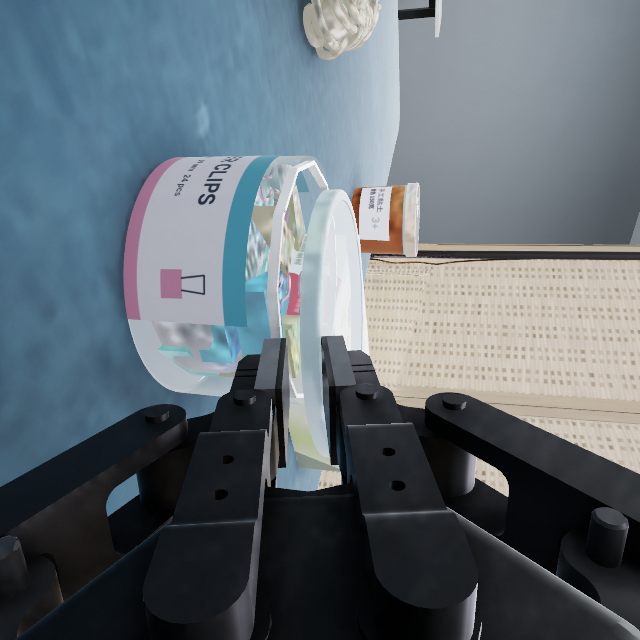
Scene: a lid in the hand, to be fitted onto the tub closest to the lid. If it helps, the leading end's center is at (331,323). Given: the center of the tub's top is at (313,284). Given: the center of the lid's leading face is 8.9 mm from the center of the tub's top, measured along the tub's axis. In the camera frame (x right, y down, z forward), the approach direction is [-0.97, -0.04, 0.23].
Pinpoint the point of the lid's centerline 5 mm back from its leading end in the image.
(344,323)

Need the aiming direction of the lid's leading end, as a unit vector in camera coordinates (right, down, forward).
[-0.98, 0.00, 0.21]

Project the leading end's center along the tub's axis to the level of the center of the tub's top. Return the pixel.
(310,322)

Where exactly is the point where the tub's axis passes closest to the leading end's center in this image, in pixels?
(335,285)

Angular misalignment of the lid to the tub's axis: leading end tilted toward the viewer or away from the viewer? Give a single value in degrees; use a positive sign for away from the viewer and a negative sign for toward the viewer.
-1

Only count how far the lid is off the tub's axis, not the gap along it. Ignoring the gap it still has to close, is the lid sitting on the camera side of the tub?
Yes

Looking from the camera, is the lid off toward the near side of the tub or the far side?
Near side

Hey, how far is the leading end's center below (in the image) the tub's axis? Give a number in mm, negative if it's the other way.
15.1

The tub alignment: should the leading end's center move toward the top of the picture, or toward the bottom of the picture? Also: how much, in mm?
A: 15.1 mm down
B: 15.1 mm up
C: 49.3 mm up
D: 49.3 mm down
B
